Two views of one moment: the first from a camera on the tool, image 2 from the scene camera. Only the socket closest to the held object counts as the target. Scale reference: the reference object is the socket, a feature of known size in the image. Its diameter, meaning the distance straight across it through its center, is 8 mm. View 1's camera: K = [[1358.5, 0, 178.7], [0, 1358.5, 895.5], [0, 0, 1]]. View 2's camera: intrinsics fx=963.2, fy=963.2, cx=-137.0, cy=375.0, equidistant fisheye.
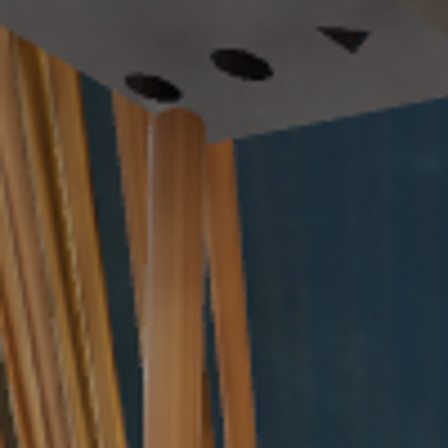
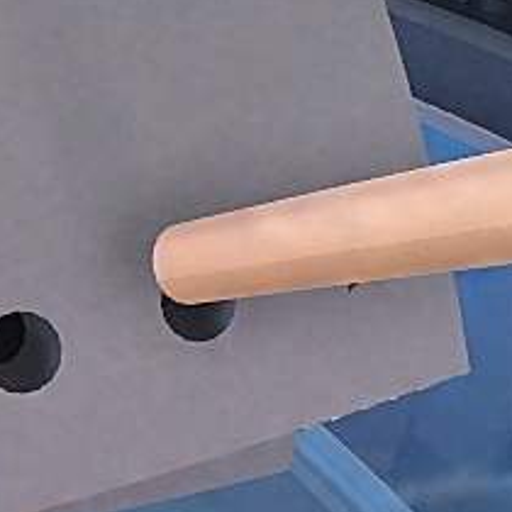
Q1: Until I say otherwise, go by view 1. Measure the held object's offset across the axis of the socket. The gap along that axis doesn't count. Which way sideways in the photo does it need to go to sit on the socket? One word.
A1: right
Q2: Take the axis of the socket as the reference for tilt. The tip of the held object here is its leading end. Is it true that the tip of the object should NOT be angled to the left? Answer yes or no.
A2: yes
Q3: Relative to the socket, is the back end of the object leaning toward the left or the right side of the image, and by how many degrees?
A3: Toward the right side, 11 degrees
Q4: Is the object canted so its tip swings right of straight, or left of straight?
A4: Left
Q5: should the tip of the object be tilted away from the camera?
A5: no
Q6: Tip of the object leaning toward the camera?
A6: No
